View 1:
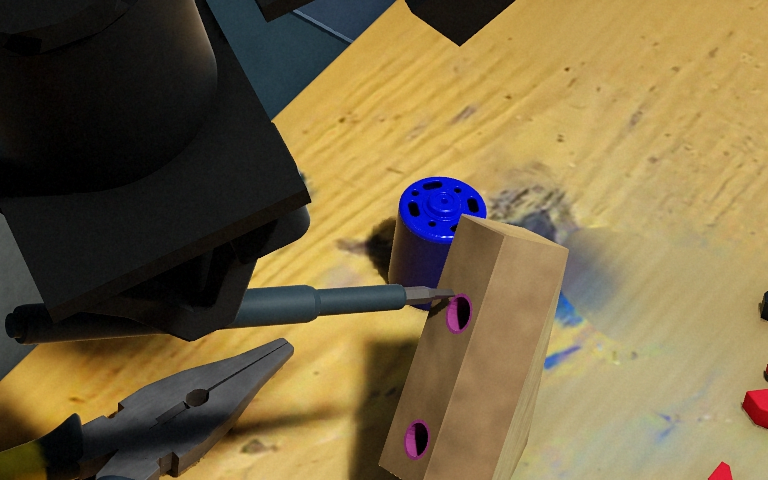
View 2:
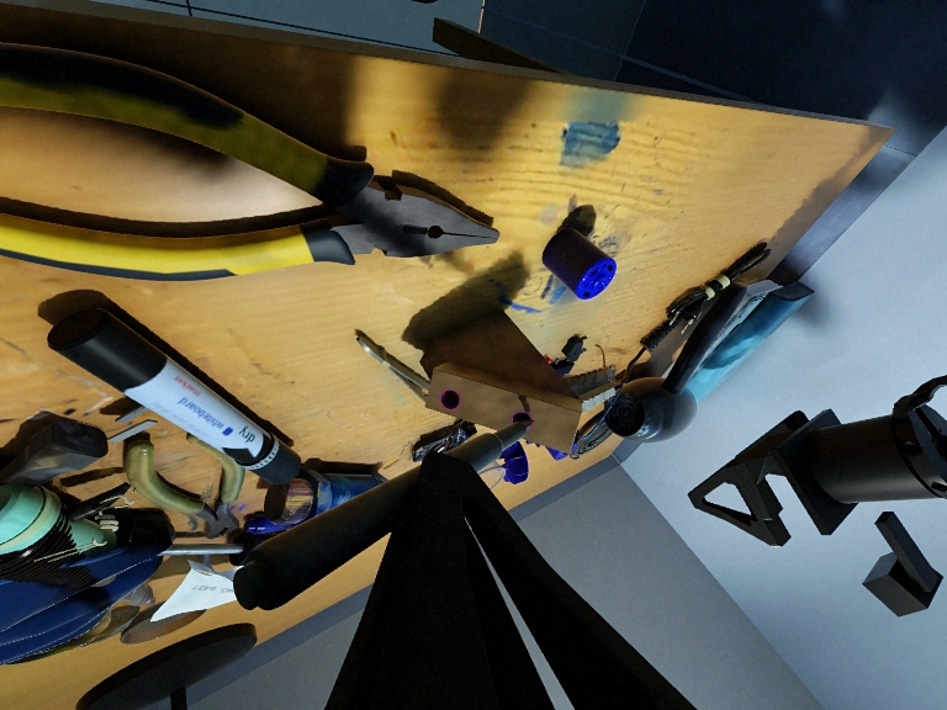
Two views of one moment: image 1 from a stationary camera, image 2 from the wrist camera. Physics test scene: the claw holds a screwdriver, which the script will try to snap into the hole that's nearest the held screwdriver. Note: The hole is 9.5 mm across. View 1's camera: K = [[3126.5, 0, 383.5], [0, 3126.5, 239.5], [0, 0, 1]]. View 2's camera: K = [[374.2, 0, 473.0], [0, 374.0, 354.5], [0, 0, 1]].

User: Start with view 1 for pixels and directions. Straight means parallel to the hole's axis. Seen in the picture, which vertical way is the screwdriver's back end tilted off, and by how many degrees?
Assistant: Down, 13.6°

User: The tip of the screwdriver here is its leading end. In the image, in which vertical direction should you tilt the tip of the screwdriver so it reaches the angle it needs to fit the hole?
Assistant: Down

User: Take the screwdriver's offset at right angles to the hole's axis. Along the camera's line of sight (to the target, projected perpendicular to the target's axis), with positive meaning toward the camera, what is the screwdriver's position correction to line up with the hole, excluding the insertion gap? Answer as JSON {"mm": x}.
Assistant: {"mm": 1.6}

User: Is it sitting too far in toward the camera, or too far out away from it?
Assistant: Too far out away from it

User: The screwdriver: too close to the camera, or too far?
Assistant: Too far

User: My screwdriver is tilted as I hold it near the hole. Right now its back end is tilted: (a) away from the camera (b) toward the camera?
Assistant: a

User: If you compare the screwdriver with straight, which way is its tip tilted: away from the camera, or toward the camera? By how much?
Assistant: Toward the camera, 4.1 degrees

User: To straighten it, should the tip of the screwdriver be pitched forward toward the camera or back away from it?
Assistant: The tip should be pitched back away from the camera.

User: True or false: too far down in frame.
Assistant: False

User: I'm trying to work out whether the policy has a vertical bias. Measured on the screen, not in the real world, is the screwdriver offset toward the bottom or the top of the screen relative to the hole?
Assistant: Top
